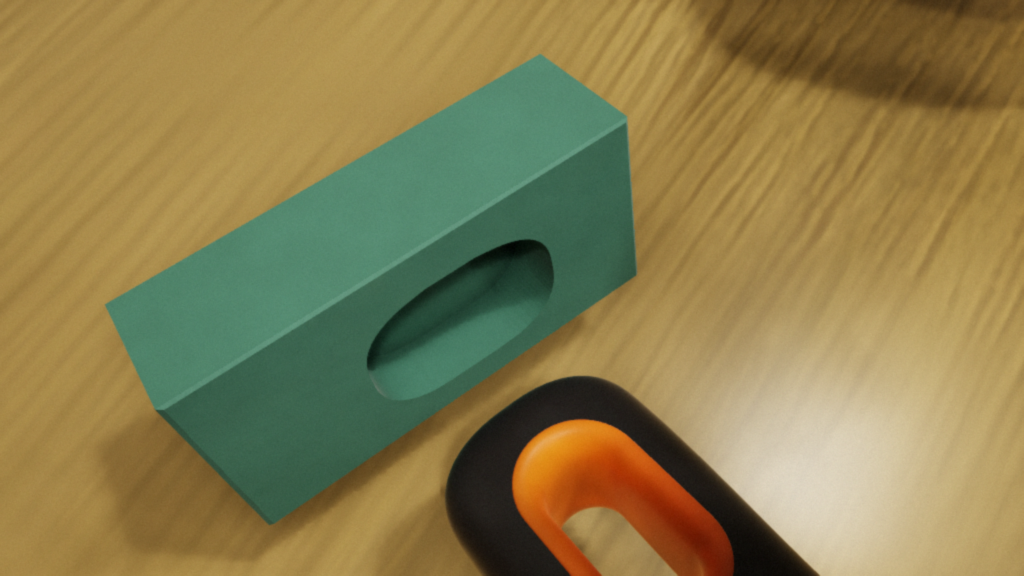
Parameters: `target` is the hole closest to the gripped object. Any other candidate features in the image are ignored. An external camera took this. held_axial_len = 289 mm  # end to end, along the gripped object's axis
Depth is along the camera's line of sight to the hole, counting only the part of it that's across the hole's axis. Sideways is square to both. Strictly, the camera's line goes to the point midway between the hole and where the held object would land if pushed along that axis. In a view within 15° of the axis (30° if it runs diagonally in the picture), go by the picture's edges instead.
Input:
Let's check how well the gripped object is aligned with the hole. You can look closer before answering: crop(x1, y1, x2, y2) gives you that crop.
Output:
crop(160, 56, 680, 576)
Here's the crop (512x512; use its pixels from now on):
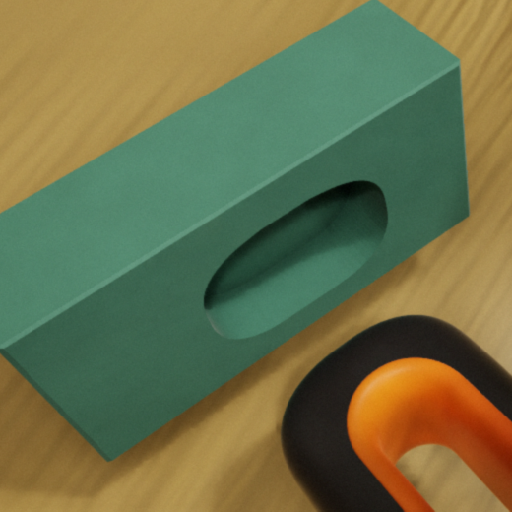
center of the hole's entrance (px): (300, 260)
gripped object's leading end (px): (346, 363)
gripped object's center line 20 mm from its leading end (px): (418, 447)
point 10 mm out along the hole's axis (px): (332, 296)
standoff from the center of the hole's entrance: 16 mm
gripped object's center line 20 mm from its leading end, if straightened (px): (417, 449)
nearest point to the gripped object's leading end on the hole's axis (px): (353, 320)
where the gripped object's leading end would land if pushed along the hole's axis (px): (296, 304)

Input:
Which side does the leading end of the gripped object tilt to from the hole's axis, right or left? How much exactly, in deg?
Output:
left, 1°

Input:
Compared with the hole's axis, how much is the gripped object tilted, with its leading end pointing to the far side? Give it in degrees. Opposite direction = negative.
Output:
1

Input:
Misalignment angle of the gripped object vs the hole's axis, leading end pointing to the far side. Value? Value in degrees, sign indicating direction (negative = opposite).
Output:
1

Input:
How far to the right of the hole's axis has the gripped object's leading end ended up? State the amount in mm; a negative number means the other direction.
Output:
-6

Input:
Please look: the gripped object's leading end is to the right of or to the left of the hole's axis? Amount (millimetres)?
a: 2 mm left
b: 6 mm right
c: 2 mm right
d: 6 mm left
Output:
d

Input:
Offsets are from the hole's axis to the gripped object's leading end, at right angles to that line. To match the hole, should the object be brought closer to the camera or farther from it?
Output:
Closer
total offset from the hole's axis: 11 mm
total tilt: 1°
